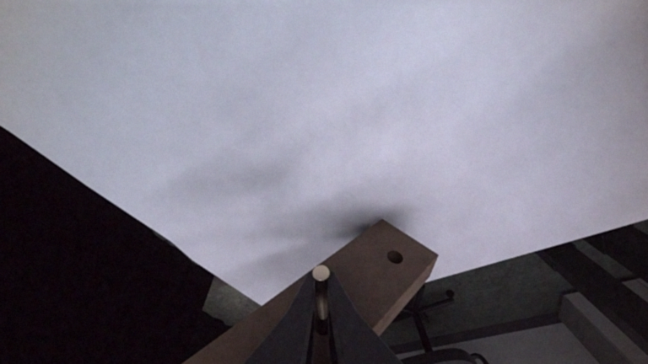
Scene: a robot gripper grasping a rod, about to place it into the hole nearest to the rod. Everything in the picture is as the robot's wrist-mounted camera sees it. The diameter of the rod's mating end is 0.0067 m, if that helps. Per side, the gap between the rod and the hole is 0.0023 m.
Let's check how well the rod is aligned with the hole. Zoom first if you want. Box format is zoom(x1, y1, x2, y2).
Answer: zoom(290, 260, 390, 360)
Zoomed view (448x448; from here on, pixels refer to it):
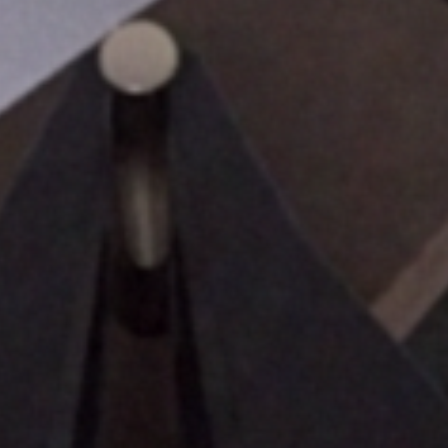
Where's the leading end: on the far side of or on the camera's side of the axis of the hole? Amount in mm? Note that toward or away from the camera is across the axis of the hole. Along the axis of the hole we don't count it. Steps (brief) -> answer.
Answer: Leading end at (147, 245), hole at (149, 284)
Gap along the axis ≈ 2.3 mm
Pushed straight in, it lands at (148, 254)
Its miss has a component of 29.8 px away from the camera
Scale that way ≈ 8.94 px/mm
Offset = 29.8 / 8.94 = 3.3 mm
Answer: Far side, 3.3 mm
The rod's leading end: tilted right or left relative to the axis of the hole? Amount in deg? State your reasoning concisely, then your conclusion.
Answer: Leading end at (147, 245)
30 mm back along its center line: (141, 111)
If it were straight, that would be at (135, 113)
The difference has a component of 6.3 px right
At about 9.31 px/mm, that's 6.3 / 9.31 = 0.7 mm
Its back end leans asin(0.7 / 30) = 1° that way, so its leading end points left
Answer: Left, 1°
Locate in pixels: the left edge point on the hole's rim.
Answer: (104, 290)
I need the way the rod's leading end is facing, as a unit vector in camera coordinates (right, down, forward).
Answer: [0.02, 0.84, 0.54]
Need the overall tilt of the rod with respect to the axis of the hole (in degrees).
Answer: 1°
